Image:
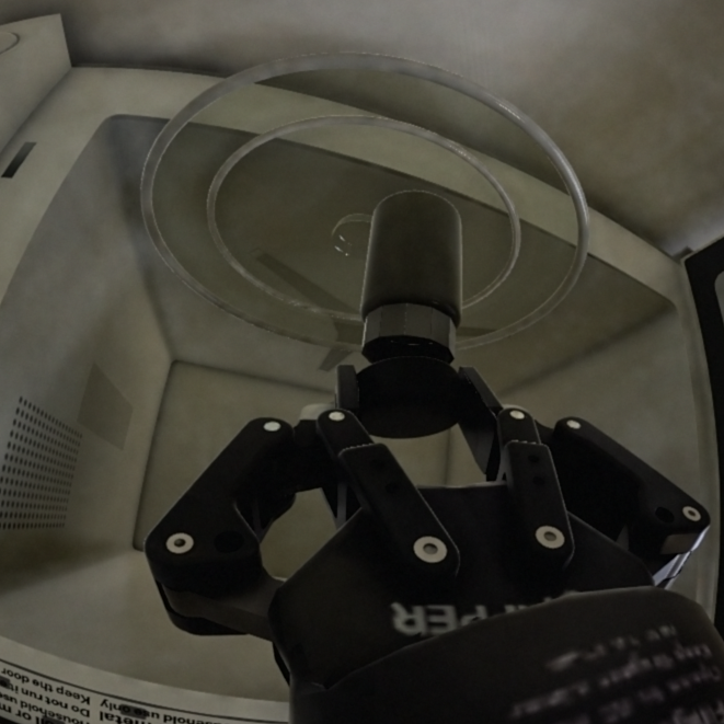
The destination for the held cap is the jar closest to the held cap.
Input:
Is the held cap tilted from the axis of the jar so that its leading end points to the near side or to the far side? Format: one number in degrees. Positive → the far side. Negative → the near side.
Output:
6
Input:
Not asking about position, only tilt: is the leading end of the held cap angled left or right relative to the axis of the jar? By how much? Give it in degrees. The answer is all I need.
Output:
9° left
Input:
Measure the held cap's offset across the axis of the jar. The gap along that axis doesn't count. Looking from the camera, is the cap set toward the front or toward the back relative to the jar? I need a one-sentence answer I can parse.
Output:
It is set toward the back.
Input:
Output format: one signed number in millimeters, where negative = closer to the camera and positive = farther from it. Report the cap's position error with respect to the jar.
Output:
3.9
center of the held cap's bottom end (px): (405, 381)
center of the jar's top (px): (407, 356)
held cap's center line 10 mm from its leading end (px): (407, 404)
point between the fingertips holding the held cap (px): (404, 390)
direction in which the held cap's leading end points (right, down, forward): [0.00, -0.90, 0.43]
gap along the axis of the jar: 9.2 mm
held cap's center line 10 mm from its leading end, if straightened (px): (403, 405)
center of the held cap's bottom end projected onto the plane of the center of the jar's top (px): (407, 360)
